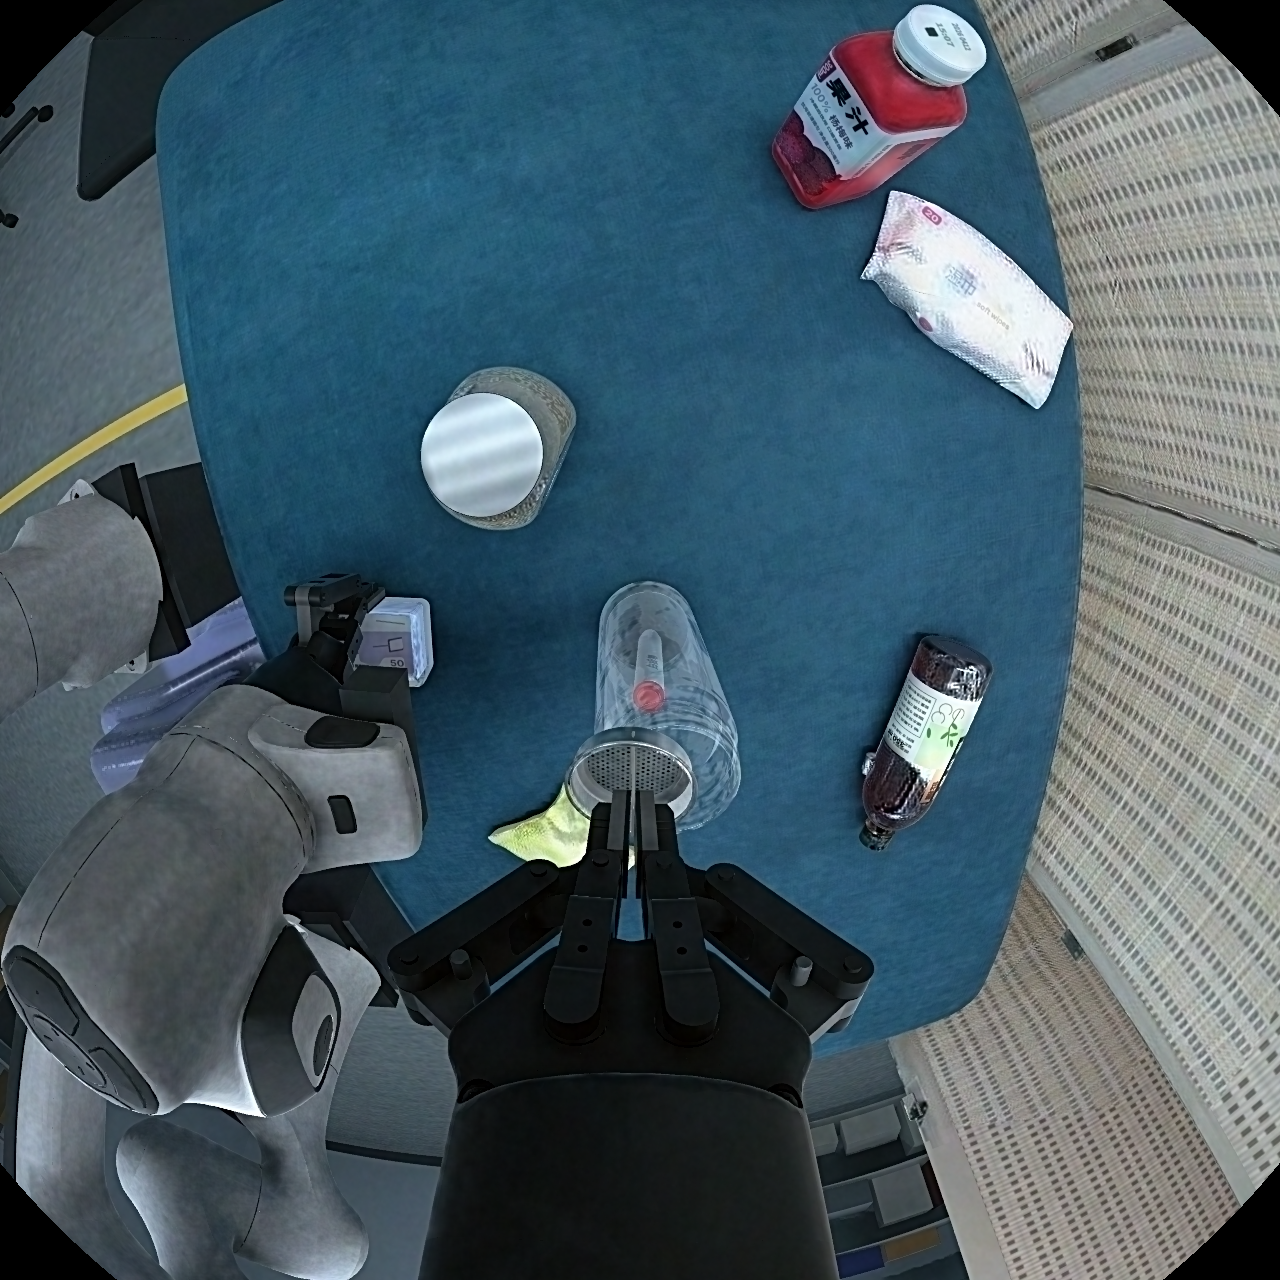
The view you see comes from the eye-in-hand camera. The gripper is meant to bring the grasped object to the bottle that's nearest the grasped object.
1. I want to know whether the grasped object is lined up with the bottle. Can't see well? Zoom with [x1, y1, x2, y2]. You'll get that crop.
[410, 580, 750, 920]
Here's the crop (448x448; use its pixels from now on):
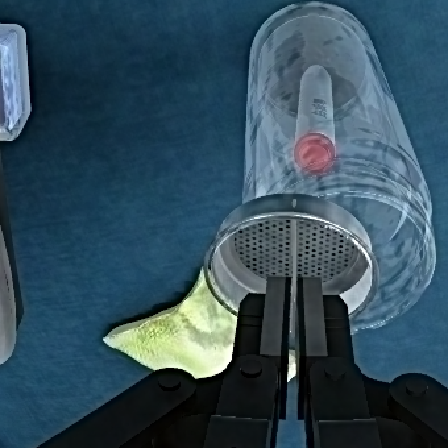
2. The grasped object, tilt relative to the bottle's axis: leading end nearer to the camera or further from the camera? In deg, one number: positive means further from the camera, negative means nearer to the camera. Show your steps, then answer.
If it were straight, the grasped object would be seen about 35° from end-on
It's seen about 45° from end-on
Its back end leans 45 - 35 = 10° further from the camera, so its leading end points nearer to the camera
Final answer: -10
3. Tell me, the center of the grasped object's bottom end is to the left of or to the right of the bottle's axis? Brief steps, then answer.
Leading end at [294, 245], bottle at [345, 268]
Gap along the axis ≈ 6.2 mm
Pushed straight in, it lands at [293, 234]
Its miss has a component of 47.7 px to the left
Scale that way ≈ 3.19 px/mm
Offset = 47.7 / 3.19 = 15.0 mm
Final answer: left
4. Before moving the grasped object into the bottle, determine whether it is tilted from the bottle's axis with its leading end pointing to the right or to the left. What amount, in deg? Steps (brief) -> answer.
Leading end at [294, 245]
10 mm back along its center line: [291, 269]
If it were straight, that would be at [295, 265]
The difference has a component of 4.3 px to the left
At about 3.44 px/mm, that's 4.3 / 3.44 = 1.2 mm
Its back end leans asin(1.2 / 10) = 7° that way, so its leading end points to the right
Final answer: right, 7 degrees
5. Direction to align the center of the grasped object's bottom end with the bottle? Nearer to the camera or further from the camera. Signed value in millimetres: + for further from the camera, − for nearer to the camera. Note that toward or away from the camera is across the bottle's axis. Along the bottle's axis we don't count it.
15.5
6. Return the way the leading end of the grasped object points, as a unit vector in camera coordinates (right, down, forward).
[0.06, -0.53, 0.85]
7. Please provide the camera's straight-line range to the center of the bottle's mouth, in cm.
24.2 cm
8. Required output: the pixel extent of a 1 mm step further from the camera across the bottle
2.5
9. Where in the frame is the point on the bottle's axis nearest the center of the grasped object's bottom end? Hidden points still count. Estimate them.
[347, 280]
